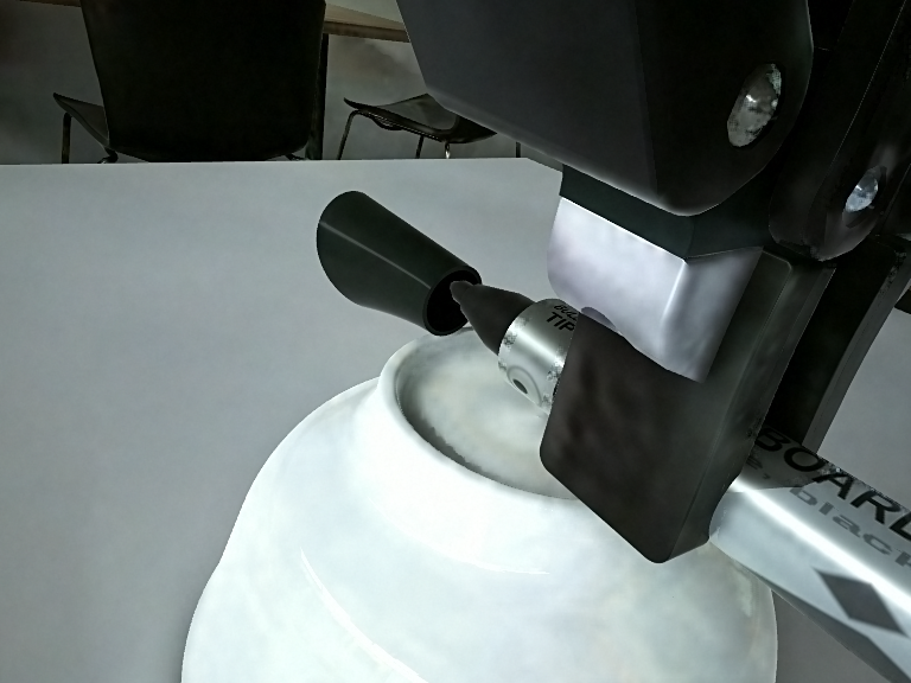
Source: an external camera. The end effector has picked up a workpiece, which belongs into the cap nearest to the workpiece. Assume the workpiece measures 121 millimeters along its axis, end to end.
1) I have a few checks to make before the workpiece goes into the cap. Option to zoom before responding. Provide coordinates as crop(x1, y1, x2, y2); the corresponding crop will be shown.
crop(260, 130, 530, 400)
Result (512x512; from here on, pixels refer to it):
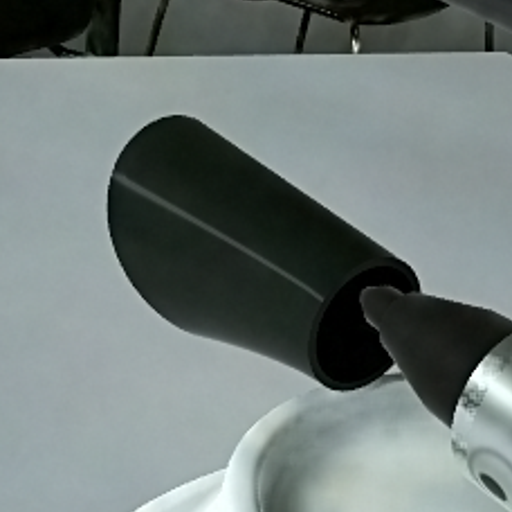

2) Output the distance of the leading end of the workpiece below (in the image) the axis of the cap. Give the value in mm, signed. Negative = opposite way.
-3

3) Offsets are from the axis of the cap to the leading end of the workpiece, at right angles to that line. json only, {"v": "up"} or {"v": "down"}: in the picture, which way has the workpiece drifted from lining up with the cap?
{"v": "up"}

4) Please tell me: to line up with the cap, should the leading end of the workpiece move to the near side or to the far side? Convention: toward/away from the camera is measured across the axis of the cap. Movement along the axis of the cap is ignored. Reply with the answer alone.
far side

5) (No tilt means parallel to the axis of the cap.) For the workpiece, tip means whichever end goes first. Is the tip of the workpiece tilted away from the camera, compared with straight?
Yes

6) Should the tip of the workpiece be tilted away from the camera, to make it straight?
No

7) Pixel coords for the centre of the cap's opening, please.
[366, 325]

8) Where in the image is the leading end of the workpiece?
[364, 293]

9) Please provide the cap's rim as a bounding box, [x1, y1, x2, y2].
[315, 266, 414, 382]

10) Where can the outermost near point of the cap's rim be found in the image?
[329, 302]

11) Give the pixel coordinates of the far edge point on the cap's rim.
[400, 346]

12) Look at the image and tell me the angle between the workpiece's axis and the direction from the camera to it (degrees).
43 degrees

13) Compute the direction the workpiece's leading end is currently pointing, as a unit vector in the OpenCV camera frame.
[-0.56, -0.44, 0.70]

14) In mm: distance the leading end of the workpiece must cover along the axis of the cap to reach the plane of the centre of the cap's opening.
7 mm

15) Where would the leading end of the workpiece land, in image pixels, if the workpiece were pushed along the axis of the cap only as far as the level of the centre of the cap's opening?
[319, 264]
